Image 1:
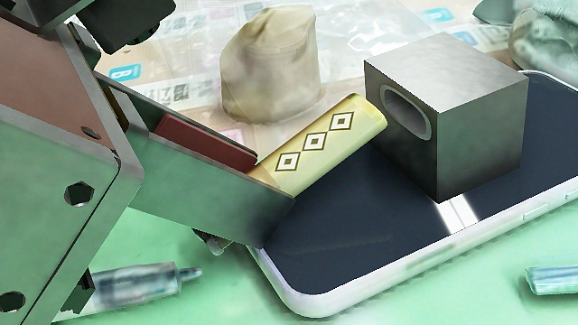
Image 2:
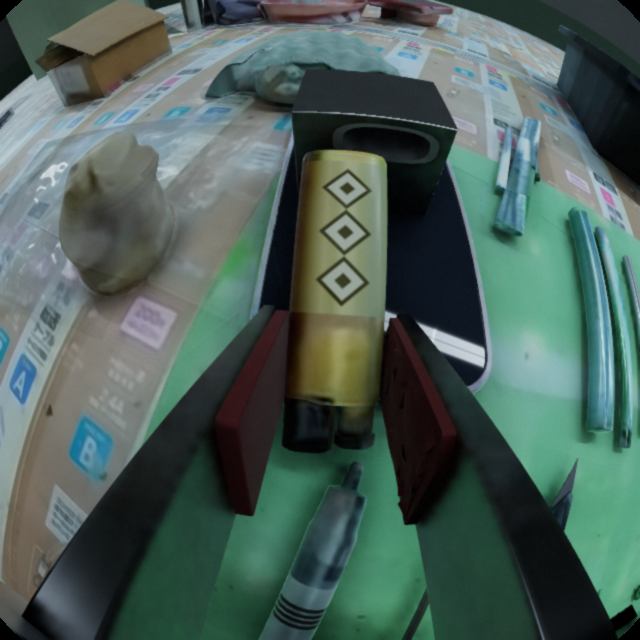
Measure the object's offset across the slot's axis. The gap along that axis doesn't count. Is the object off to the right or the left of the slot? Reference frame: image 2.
It's off to the left.

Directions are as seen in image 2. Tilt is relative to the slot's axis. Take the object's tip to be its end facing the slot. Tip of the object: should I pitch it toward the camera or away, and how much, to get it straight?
Away, 19°

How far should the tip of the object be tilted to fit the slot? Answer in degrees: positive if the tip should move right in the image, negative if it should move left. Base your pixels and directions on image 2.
-2°
